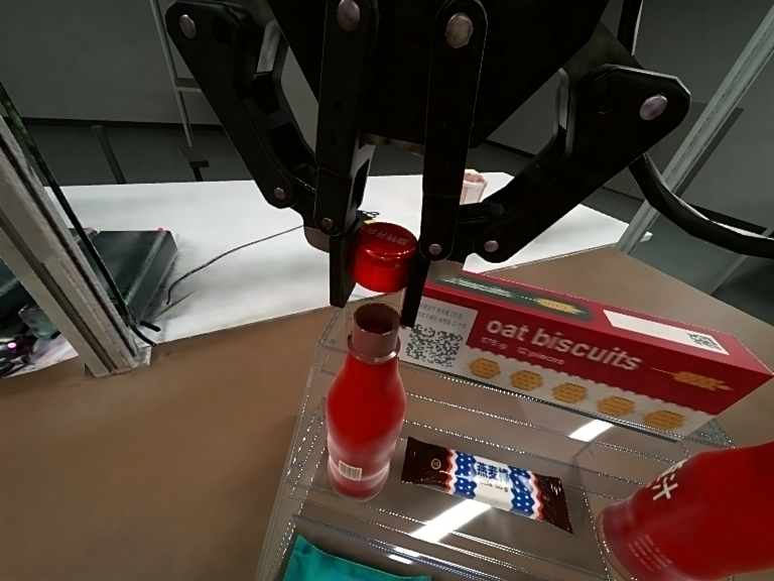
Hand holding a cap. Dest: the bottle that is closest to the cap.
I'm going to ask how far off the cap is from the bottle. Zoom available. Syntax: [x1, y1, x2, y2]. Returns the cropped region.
[320, 190, 500, 370]
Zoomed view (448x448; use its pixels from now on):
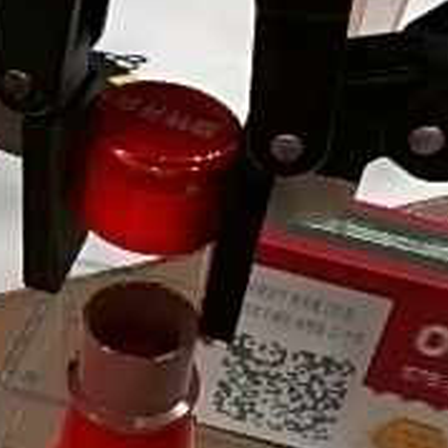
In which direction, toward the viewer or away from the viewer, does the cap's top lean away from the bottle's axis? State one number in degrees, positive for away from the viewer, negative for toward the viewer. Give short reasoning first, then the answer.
If it were straight, the cap would be seen about 57° from end-on
It's seen about 52° from end-on
Its top leans 57 - 52 = 5° toward the viewer, so its bottom points away from the viewer
Answer: -5
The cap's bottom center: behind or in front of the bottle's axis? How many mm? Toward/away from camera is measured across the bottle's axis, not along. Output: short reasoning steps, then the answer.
Bottom at (152, 205), bottle at (141, 317)
Gap along the axis ≈ 24.7 mm
Pushed straight on, it lands at (140, 306)
Its miss has a component of 10.3 px away from the viewer
Scale that way ≈ 3.31 px/mm
Offset = 10.3 / 3.31 = 3.1 mm
Answer: behind, 3.1 mm
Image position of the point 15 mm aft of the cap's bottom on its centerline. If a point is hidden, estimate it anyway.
(163, 137)
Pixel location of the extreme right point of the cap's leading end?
(228, 216)
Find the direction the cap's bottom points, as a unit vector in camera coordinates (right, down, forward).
[-0.13, 0.74, 0.66]
